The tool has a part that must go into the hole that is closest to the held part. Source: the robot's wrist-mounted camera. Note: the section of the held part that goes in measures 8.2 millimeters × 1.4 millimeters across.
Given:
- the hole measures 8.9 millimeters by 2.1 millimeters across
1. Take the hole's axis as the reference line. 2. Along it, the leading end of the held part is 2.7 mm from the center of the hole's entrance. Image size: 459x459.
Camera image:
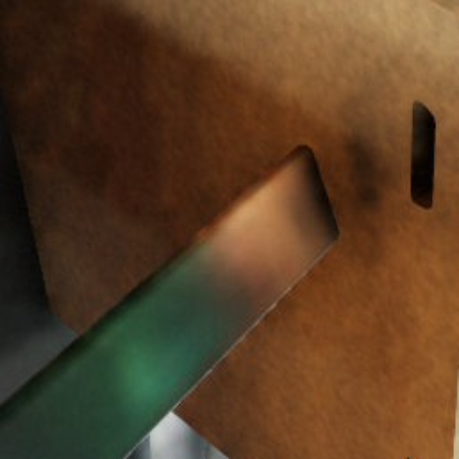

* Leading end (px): (324, 188)
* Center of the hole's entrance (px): (422, 157)
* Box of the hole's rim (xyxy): [410, 101, 435, 208]
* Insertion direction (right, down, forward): [0.68, -0.46, 0.57]
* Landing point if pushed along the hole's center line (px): (350, 172)
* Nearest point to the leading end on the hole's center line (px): (395, 175)
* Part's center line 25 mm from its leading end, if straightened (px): (35, 373)
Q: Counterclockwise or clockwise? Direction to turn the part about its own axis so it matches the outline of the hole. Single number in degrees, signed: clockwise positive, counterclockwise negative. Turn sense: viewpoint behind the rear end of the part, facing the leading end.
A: 22
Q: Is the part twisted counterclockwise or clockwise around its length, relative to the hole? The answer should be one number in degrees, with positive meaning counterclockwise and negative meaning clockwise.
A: 22
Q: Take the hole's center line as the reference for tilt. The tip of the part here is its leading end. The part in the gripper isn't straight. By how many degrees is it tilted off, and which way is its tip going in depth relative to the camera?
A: 12°, tip away from the camera
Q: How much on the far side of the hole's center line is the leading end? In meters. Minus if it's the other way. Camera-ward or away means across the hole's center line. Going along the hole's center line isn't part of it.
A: 0.0085
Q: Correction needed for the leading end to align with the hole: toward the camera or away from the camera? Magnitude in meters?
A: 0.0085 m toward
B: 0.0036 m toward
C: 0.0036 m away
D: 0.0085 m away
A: A
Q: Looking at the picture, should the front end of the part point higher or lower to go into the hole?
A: lower
